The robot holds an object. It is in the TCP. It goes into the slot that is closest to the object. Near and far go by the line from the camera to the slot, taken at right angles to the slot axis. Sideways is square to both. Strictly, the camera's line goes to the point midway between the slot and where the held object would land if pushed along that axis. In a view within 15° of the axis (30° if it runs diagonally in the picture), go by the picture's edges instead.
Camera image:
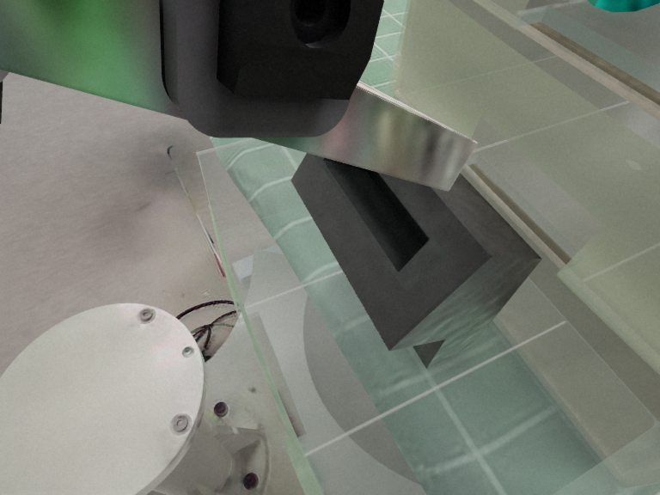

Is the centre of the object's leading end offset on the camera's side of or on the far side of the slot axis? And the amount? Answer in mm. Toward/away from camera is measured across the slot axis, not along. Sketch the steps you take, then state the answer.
Leading end at (389, 123), slot at (368, 194)
Gap along the axis ≈ 25.3 mm
Pushed straight in, it lands at (441, 143)
Its miss has a component of 54.7 px towards the camera
Scale that way ≈ 2.24 px/mm
Offset = 54.7 / 2.24 = 24.4 mm
Answer: camera's side, 24.4 mm

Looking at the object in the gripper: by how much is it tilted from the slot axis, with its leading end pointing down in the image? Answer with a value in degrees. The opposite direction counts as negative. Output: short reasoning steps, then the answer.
Leading end at (389, 123)
50 mm back along its center line: (215, 51)
If it were straight, that would be at (215, 55)
The difference has a component of 4.0 px up in the image
At about 5.72 px/mm, that's 4.0 / 5.72 = 0.7 mm
Its rear end leans asin(0.7 / 50) = 1° that way, so its leading end points down in the image
Answer: 1

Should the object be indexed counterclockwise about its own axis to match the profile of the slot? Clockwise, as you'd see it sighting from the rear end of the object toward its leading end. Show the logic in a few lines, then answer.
Across its leading end, its midline runs from (378, 143) to (399, 101)
Matched to the slot, that would run from (376, 141) to (402, 103)
So it's rolled about 13° counterclockwise
Answer: no

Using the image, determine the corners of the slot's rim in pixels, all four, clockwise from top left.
(343, 127), (429, 239), (398, 272), (322, 160)

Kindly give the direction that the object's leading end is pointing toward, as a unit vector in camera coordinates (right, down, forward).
[0.75, 0.06, 0.66]

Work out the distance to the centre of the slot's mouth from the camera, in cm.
14.8 cm

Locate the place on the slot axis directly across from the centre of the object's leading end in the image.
(315, 183)
